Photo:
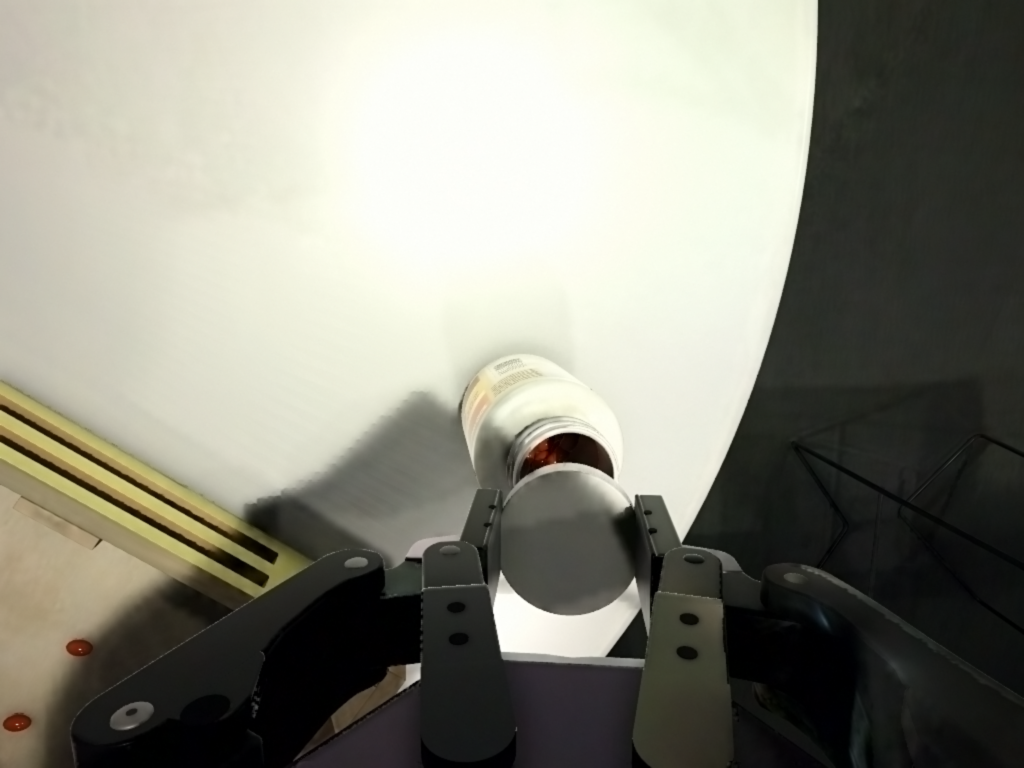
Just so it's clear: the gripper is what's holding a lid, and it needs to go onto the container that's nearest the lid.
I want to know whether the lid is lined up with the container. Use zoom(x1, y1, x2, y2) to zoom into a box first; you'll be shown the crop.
zoom(410, 410, 660, 660)
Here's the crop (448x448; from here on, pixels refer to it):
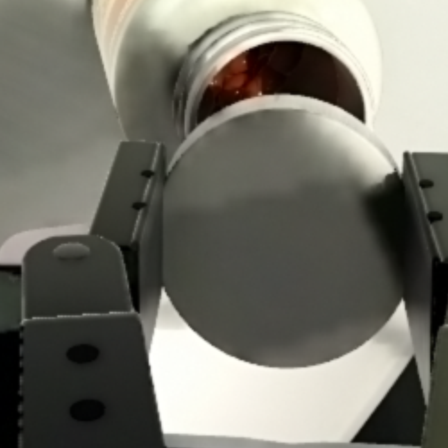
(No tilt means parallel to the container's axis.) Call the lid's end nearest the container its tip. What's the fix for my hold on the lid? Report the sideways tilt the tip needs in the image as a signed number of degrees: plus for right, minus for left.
-13°
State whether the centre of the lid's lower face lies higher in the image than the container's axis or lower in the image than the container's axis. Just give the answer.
Lower
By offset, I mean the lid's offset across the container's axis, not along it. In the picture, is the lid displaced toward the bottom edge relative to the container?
Yes
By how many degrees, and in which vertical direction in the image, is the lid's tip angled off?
9° down
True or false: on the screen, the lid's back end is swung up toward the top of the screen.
True
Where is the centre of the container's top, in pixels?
(282, 123)
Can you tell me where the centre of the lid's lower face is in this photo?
(282, 219)
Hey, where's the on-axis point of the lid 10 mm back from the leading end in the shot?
(283, 237)
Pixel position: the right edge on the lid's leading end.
(410, 218)
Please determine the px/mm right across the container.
5.4
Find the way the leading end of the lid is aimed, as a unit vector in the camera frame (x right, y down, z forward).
[0.08, -0.04, 1.00]
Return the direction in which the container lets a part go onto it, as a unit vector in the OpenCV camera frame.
[-0.15, -0.20, 0.97]
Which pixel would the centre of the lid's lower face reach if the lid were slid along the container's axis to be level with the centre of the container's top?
(245, 153)
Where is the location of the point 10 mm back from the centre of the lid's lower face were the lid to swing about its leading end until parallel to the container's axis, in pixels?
(298, 247)
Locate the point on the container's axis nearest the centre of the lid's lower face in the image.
(325, 184)
